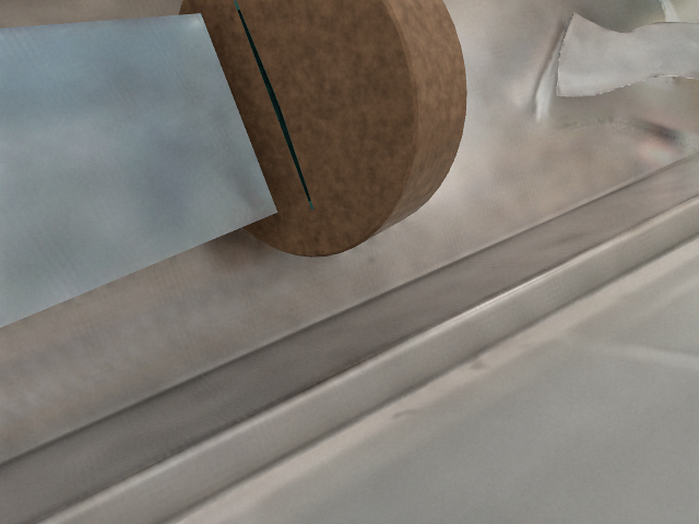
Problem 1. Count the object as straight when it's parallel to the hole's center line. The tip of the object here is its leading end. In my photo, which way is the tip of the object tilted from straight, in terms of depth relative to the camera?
Toward the camera

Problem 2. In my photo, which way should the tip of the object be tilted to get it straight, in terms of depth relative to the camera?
Away from the camera

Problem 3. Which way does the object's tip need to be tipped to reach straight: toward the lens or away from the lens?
Away from the lens, by 4°.

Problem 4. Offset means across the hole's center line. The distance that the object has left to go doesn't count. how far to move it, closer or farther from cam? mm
closer, 1.9 mm

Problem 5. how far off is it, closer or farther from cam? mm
farther, 1.9 mm

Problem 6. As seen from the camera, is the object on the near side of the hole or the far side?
far
